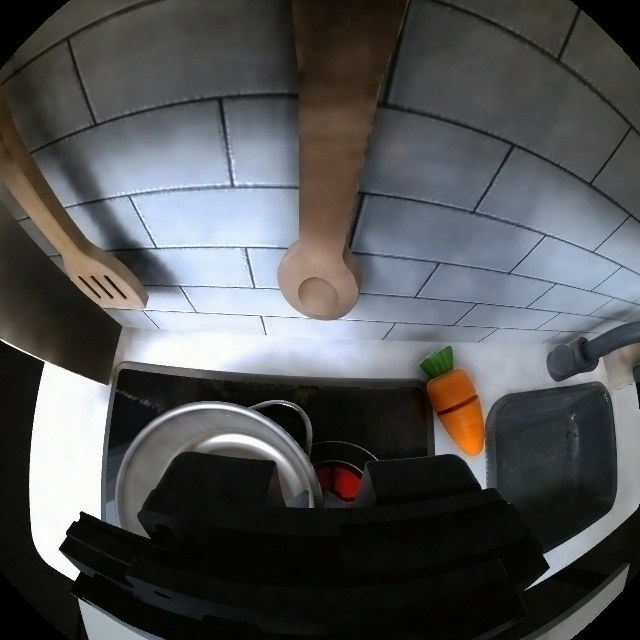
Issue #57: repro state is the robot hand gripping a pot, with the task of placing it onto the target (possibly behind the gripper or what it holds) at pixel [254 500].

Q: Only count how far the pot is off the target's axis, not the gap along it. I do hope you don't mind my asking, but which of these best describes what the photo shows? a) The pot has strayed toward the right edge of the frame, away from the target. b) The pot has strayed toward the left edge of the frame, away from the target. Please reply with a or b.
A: b

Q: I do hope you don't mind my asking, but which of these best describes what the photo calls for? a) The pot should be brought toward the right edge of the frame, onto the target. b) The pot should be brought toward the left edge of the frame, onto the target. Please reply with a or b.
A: a

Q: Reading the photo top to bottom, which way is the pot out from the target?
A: Toward the bottom

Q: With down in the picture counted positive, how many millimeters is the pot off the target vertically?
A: 3 mm

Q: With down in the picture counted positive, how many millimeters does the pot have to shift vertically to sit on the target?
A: -3 mm

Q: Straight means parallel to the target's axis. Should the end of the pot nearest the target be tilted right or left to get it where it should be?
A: left

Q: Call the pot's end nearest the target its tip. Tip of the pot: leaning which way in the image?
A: Right

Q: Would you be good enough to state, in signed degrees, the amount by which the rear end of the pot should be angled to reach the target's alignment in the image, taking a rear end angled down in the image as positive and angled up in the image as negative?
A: +11.7°
